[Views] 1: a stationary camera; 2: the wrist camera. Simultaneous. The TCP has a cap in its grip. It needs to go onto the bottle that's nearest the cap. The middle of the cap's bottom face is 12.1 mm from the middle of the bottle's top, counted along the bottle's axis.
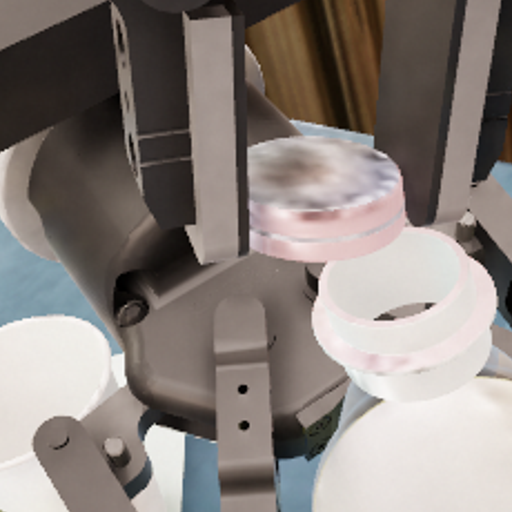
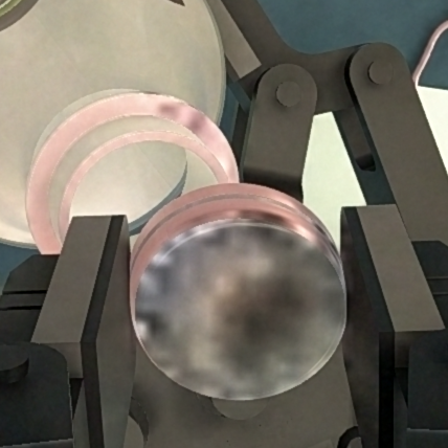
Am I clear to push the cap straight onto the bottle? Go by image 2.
Not yet. Tilt the cap's back end 15.2° to the right and 4.9° toward the top of the picture, pivoting on its leading end. Shift the cap 9.1 mm to the left and 5.2 mm toward the top of the picture. Then push it straight on.
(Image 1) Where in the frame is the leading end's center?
(315,217)
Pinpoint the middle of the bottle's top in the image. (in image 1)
(392,273)
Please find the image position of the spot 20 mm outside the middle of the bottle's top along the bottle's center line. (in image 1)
(370,173)
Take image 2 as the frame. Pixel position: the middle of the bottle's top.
(148,216)
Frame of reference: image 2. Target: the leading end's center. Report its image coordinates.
(235,279)
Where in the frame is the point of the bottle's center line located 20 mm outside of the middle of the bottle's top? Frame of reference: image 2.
(182,274)
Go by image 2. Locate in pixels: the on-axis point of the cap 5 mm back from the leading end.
(235,298)
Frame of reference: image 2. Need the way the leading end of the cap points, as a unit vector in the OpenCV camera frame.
[0.02, -0.40, 0.92]
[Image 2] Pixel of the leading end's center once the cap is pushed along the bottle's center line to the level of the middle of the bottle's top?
(211,244)
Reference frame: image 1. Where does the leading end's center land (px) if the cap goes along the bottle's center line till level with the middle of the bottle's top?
(331,274)
